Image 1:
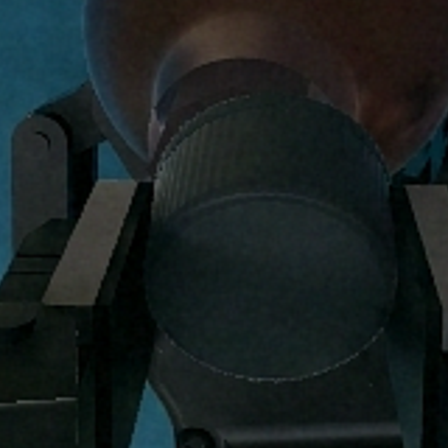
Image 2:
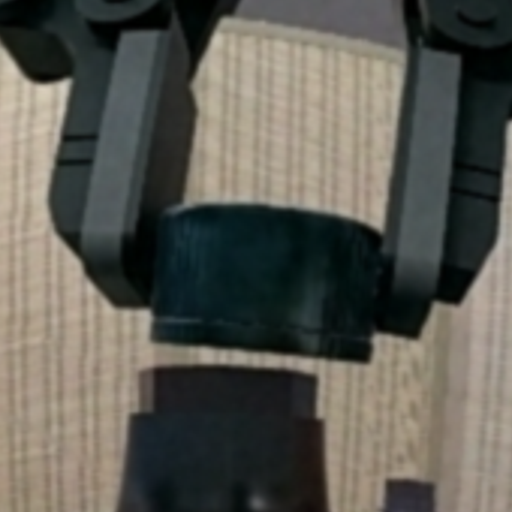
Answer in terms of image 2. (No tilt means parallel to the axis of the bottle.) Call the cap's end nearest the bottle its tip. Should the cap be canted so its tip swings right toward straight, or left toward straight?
Right
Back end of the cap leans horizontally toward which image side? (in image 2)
Right
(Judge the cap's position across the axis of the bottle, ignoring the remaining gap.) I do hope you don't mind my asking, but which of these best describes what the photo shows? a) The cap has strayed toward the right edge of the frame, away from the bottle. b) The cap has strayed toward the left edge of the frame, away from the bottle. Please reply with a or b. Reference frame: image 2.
a
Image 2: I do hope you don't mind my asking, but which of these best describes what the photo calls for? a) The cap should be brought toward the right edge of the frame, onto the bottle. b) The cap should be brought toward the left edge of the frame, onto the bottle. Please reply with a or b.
b
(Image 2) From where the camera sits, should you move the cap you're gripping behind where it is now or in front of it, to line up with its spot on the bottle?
Behind
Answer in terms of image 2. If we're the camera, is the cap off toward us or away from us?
toward us
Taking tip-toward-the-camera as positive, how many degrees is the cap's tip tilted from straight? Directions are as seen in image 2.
-6.9 degrees
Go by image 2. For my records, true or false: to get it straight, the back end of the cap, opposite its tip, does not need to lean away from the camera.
False
